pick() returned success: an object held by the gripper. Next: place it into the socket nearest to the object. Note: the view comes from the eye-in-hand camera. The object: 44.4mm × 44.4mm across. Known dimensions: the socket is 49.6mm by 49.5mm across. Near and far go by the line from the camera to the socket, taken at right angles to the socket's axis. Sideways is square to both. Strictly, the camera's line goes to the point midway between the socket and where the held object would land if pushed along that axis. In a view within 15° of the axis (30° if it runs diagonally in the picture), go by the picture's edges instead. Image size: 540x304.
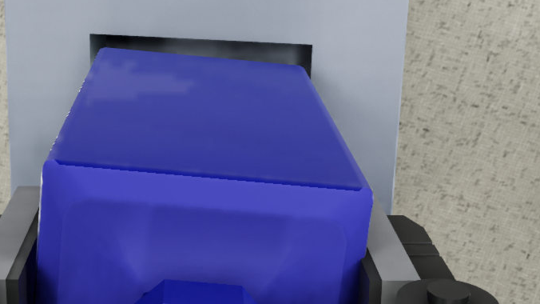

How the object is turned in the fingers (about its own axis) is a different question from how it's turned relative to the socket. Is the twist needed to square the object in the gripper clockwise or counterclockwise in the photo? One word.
counterclockwise
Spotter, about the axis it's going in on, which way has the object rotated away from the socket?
Clockwise
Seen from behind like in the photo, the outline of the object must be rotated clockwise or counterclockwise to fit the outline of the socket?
counterclockwise
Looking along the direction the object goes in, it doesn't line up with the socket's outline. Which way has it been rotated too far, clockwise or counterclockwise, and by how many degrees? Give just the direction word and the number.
clockwise 4
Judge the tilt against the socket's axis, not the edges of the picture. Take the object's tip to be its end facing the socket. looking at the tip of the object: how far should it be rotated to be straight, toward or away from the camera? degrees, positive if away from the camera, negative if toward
-5°
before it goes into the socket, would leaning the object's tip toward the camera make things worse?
no
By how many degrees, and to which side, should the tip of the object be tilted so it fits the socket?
7° to the right
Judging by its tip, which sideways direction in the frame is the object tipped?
Left
